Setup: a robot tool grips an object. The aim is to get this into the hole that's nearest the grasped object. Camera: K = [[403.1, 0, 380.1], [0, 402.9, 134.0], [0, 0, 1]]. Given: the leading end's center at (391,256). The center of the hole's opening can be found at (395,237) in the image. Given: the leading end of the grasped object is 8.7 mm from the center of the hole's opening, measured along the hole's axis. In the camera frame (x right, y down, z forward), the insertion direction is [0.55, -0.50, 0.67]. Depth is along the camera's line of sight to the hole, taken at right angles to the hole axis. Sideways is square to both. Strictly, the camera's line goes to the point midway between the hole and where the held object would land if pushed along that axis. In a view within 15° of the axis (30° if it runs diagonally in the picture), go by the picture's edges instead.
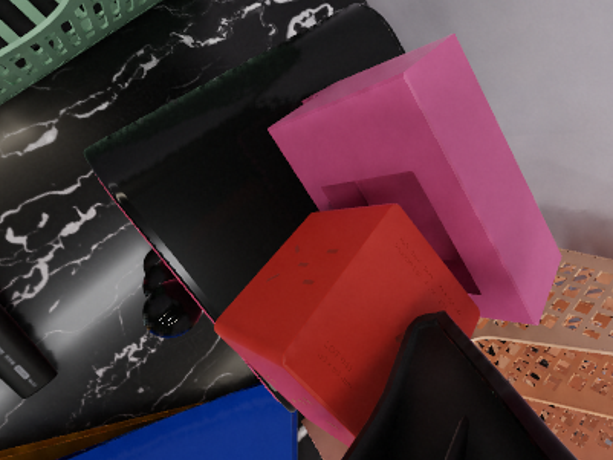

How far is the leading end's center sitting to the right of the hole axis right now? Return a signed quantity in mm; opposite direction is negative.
3.9
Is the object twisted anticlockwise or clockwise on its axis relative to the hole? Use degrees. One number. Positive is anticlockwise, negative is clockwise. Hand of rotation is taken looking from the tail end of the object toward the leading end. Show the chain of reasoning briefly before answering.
Across its leading end, its midline runs from (350,205) to (429,302)
Matched to the hole, that would run from (352,205) to (426,302)
So it's rolled about 3° anticlockwise
Answer: 3
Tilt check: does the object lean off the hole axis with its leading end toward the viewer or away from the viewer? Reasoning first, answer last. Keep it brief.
Leading end at (391,256)
50 mm back along its center line: (317,369)
If it were straight, that would be at (313,360)
The difference has a component of 4.8 px away from the viewer
At about 0.86 px/mm, that's 4.8 / 0.86 = 5.6 mm
Its tail end leans asin(5.6 / 50) = 6° that way, so its leading end points toward the viewer
Answer: toward
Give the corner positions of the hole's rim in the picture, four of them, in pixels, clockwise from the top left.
(320,186), (412,170), (482,295), (382,285)
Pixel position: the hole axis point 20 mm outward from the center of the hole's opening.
(369,270)
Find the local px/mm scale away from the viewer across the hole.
1.3
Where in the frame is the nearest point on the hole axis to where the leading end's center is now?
(384,250)
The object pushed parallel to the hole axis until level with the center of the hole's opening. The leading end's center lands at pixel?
(402,242)
